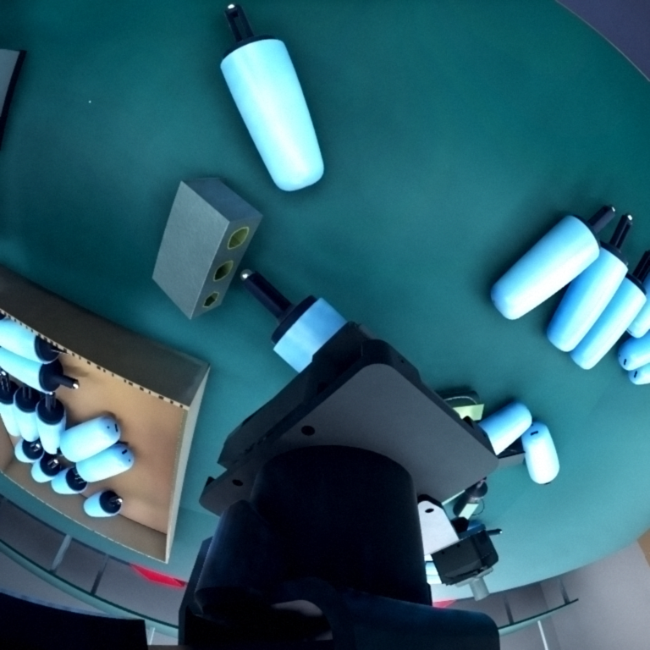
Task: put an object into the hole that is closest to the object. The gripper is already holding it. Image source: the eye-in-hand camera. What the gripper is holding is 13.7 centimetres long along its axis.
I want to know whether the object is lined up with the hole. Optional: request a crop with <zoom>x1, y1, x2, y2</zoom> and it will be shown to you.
<zoom>210, 210, 310, 310</zoom>
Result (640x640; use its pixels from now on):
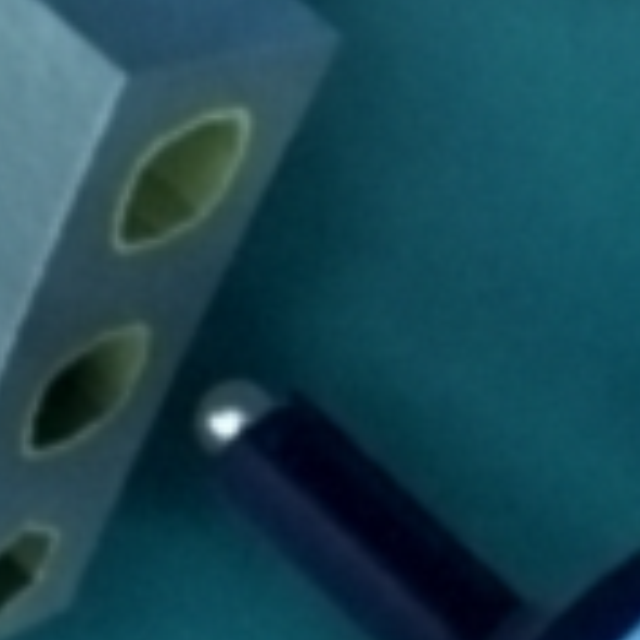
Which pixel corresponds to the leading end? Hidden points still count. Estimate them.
(208, 395)
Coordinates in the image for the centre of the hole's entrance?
(86, 391)
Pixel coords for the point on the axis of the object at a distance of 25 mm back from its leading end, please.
(403, 578)
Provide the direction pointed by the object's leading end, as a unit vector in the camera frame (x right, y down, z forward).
[-0.73, -0.68, 0.00]
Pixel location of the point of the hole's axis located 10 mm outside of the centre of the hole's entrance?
(158, 459)
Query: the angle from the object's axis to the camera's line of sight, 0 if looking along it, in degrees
73.0°
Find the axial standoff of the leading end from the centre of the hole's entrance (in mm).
8.3 mm
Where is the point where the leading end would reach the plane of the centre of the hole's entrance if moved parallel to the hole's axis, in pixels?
(148, 339)
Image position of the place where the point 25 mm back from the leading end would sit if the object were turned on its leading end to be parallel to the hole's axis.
(401, 571)
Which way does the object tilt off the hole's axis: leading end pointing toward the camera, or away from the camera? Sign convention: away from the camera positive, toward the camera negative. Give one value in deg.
-5.8
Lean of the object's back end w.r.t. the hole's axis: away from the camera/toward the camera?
Away
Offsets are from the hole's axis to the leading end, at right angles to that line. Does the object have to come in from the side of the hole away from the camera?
Yes
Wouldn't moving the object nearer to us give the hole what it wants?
Yes
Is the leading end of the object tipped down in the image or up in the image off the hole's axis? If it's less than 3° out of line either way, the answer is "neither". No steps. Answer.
neither
